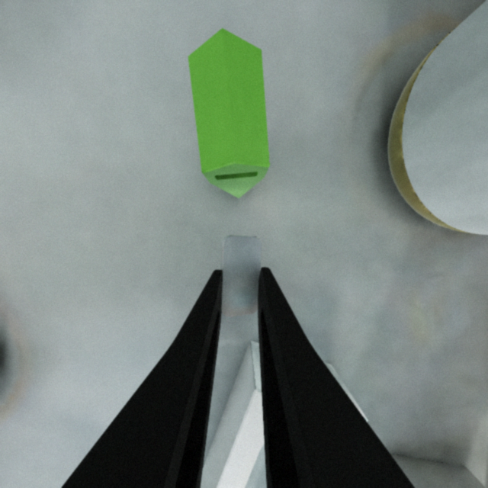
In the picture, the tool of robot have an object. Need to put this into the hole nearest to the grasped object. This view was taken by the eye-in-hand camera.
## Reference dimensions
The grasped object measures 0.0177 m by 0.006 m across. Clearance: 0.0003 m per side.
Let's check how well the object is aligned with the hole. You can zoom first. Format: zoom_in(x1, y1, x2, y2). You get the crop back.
zoom_in(120, 140, 350, 370)
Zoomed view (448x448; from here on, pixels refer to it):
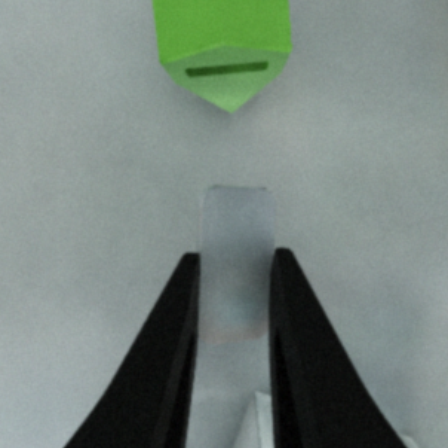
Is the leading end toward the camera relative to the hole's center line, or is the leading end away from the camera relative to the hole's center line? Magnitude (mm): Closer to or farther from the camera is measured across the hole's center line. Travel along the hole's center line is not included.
0 mm
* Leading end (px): [237, 185]
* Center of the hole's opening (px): [227, 69]
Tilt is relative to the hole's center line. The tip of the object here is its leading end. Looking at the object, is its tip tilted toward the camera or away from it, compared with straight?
away
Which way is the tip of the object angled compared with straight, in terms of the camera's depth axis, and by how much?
Away from the camera, 3°
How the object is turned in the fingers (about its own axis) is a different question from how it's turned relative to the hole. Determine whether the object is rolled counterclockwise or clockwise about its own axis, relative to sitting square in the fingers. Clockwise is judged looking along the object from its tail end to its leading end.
Clockwise
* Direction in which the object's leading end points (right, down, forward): [0.04, -1.00, -0.07]
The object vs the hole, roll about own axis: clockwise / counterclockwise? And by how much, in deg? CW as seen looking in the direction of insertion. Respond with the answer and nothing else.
16° clockwise
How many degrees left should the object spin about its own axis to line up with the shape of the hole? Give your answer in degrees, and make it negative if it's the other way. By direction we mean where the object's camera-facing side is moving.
16
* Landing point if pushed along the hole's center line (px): [226, 69]
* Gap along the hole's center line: 26 mm
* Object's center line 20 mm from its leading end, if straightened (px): [245, 269]
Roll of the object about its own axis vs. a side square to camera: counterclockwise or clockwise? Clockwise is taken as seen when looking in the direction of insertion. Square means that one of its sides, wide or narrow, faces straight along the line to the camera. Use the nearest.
Clockwise
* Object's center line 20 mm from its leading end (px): [234, 270]
